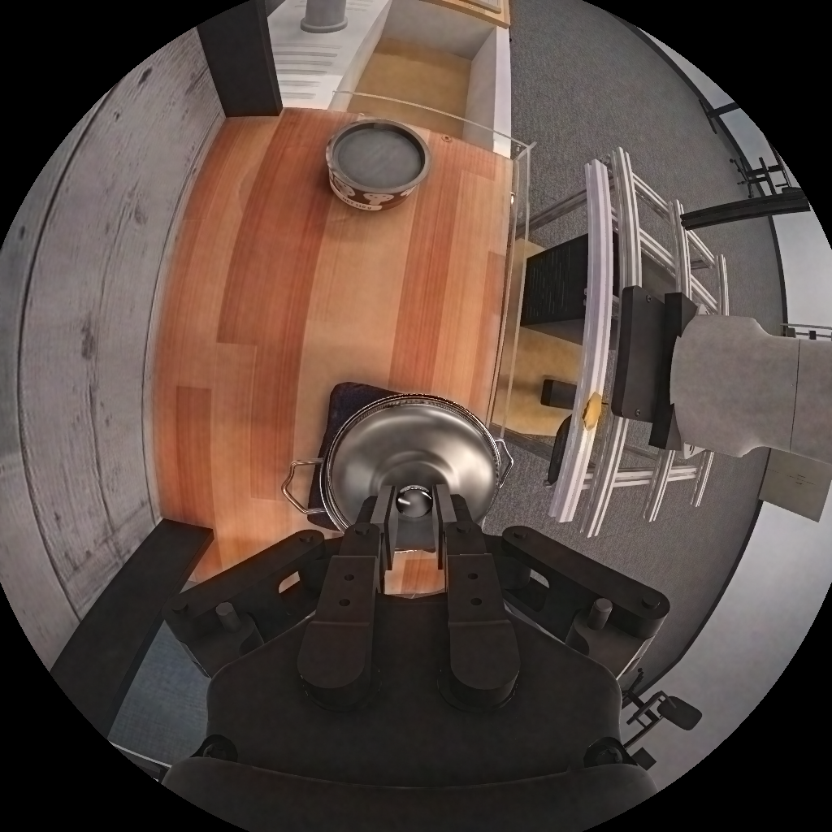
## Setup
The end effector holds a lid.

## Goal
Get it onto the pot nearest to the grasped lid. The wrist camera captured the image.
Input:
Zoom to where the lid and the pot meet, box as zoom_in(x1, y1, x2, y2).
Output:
zoom_in(270, 310, 570, 610)
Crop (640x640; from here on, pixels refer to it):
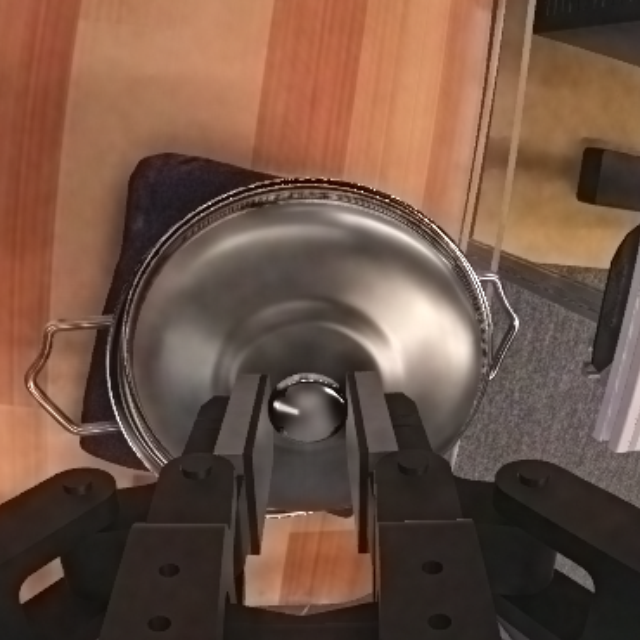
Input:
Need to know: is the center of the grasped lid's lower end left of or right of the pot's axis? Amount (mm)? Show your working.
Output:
Leading end at (307, 363), pot at (290, 363)
Gap along the axis ≈ 18.4 mm
Pushed straight on, it lands at (289, 338)
Its miss has a component of 1.2 px left
Scale that way ≈ 3.66 px/mm
Offset = 1.2 / 3.66 = 0.3 mm
Final answer: left, 0.3 mm
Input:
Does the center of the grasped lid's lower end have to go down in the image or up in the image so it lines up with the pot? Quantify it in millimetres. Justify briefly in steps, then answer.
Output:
Leading end at (307, 363), pot at (290, 363)
Gap along the axis ≈ 18.4 mm
Pushed straight on, it lands at (289, 338)
Its miss has a component of 24.7 px up in the image
Scale that way ≈ 3.49 px/mm
Offset = 24.7 / 3.49 = 7.1 mm
Final answer: down, 7.1 mm
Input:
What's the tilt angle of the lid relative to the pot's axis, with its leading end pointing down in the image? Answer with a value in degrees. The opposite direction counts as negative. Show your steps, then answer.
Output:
Leading end at (307, 363)
20 mm back along its center line: (307, 406)
If it were straight, that would be at (332, 397)
The difference has a component of 7.5 px down in the image
At about 4.22 px/mm, that's 7.5 / 4.22 = 1.8 mm
Its rear end leans asin(1.8 / 20) = 5° that way, so its leading end points up in the image
Final answer: -5
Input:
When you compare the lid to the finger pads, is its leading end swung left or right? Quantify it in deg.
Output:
0°
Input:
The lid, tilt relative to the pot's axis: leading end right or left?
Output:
right
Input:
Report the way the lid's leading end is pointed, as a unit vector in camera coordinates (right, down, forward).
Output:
[-0.01, -0.26, 0.96]
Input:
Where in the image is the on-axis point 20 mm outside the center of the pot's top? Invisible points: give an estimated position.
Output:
(310, 393)
